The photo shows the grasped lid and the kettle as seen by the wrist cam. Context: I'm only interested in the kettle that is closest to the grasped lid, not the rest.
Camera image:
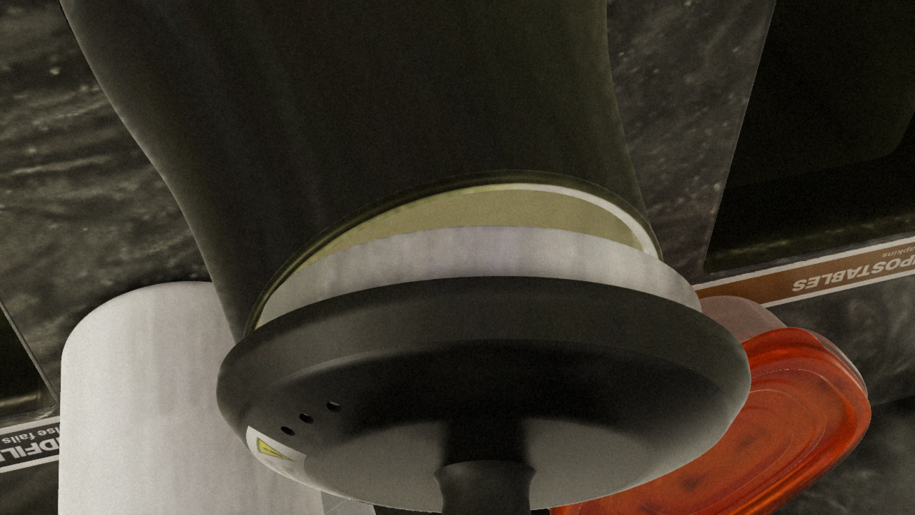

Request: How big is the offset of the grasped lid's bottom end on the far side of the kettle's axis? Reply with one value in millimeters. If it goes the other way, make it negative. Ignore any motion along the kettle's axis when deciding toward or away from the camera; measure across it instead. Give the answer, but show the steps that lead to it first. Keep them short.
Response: Leading end at (480, 333), kettle at (461, 339)
Gap along the axis ≈ 16.1 mm
Pushed straight in, it lands at (455, 260)
Its miss has a component of 77.0 px to the near side
Scale that way ≈ 3.4 px/mm
Offset = 77.0 / 3.4 = 22.6 mm
=> -22.6

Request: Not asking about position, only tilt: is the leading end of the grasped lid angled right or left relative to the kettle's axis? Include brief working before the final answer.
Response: Leading end at (480, 333)
20 mm back along its center line: (484, 456)
If it were straight, that would be at (516, 439)
The difference has a component of 36.1 px left
At about 6.77 px/mm, that's 36.1 / 6.77 = 5.3 mm
Its back end leans asin(5.3 / 20) = 15° that way, so its leading end points right
=> right

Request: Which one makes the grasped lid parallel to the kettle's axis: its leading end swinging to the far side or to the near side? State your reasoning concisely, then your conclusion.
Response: If it were straight, the grasped lid would be seen about 55° from end-on
It's seen about 66° from end-on
Its back end leans 66 - 55 = 11° to the far side, so its leading end points to the near side
=> far side
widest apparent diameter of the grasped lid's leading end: 440 px
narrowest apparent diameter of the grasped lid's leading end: 184 px
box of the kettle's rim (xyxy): [261, 192, 652, 451]
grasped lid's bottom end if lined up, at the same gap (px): (484, 410)
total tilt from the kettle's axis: 19°
